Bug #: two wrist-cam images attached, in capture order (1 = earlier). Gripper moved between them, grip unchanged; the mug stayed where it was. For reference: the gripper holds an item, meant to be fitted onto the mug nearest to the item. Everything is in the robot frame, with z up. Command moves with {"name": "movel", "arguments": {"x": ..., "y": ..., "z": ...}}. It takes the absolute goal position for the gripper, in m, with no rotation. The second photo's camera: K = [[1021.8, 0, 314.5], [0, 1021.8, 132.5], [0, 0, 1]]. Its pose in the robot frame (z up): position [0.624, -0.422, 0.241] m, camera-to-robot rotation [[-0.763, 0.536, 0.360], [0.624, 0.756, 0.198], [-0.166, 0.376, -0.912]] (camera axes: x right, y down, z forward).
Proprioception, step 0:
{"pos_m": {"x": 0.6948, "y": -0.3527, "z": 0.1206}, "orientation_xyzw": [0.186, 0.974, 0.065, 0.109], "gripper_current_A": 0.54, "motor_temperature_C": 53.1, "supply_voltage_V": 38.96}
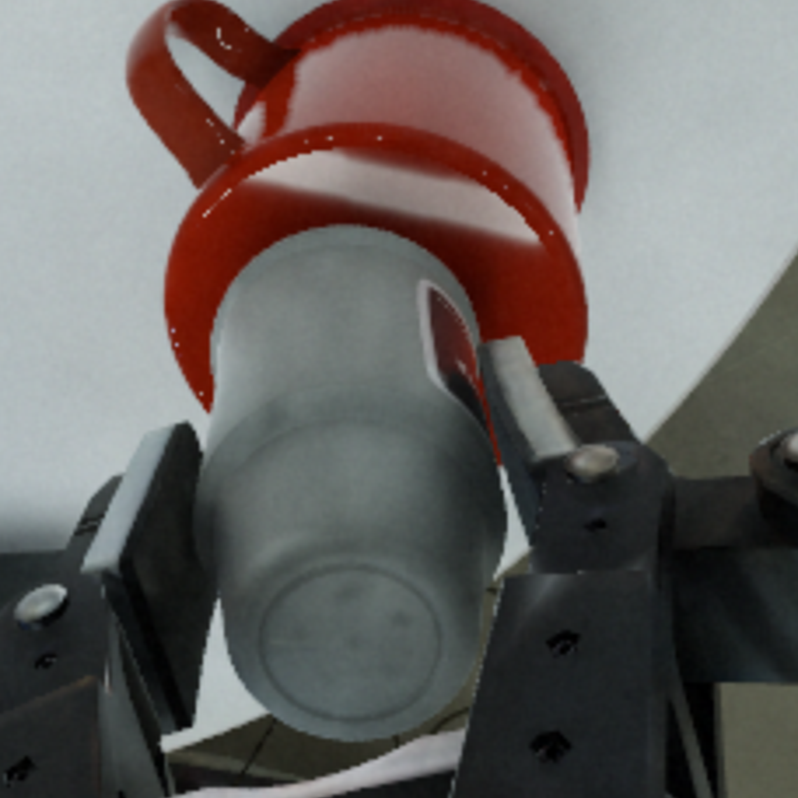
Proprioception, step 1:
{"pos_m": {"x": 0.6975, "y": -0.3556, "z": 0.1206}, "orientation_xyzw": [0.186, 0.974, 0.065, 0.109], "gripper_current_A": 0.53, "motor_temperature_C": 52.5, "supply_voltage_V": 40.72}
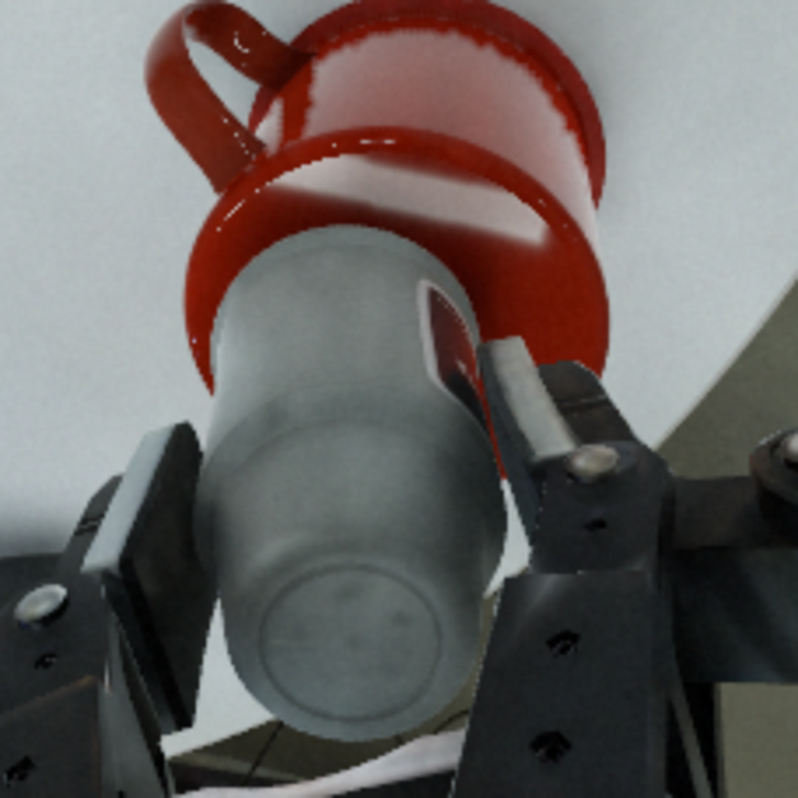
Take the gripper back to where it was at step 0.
{"name": "movel", "arguments": {"x": 0.6948, "y": -0.3527, "z": 0.1206}}
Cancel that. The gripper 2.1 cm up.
{"name": "movel", "arguments": {"x": 0.6975, "y": -0.3556, "z": 0.1416}}
